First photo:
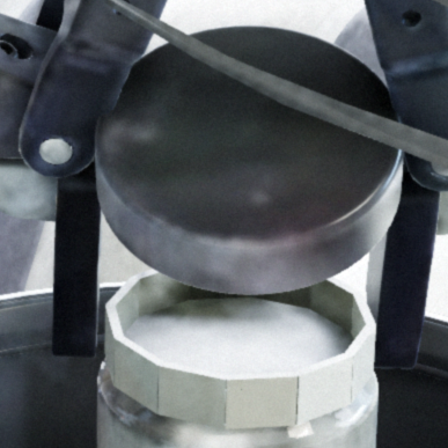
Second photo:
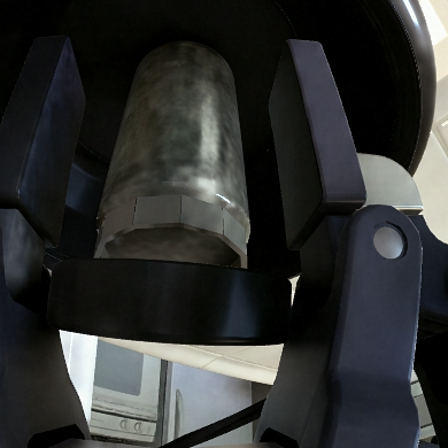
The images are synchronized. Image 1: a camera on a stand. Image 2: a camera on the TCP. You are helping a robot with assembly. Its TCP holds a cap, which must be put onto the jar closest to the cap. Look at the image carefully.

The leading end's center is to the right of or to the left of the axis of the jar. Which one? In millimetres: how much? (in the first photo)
right, 1 mm
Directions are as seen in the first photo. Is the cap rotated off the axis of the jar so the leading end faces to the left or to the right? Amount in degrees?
right, 1°
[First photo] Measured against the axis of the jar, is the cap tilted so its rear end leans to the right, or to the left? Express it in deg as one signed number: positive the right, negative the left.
-1
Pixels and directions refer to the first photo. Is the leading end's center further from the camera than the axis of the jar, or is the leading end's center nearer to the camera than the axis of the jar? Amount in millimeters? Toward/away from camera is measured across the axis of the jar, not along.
further, 18 mm
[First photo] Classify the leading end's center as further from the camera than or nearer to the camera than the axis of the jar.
further
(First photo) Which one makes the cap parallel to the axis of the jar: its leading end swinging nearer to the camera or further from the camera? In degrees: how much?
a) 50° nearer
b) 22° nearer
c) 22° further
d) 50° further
b
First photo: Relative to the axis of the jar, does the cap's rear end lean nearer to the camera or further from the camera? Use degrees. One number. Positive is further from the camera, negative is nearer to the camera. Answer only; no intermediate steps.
-22
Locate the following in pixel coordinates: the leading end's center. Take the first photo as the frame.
(248, 180)
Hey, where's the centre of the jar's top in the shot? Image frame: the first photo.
(239, 314)
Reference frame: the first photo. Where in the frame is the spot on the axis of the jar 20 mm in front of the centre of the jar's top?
(244, 188)
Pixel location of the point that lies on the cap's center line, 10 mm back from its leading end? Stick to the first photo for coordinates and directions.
(249, 133)
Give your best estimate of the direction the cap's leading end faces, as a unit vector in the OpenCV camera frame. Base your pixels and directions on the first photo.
[0.04, 0.67, 0.74]
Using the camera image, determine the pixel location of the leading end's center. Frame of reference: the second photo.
(171, 280)
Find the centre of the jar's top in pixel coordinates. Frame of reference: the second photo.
(170, 270)
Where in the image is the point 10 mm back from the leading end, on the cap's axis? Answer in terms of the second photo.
(167, 333)
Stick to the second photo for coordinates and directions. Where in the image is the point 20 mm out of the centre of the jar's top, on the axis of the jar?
(165, 346)
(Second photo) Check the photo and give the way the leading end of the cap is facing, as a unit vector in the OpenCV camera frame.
[0.06, -0.93, 0.35]
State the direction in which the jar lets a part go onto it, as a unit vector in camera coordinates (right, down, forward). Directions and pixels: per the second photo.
[0.03, -0.74, 0.68]
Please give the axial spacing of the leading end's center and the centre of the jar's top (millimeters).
13 mm
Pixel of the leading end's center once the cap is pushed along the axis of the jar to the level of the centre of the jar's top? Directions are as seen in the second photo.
(174, 227)
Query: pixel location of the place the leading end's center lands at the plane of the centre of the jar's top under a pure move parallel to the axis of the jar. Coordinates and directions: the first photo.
(245, 259)
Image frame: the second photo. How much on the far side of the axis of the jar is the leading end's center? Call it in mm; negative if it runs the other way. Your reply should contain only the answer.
-18
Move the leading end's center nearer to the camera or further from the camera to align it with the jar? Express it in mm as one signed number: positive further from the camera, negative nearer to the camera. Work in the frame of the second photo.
+18
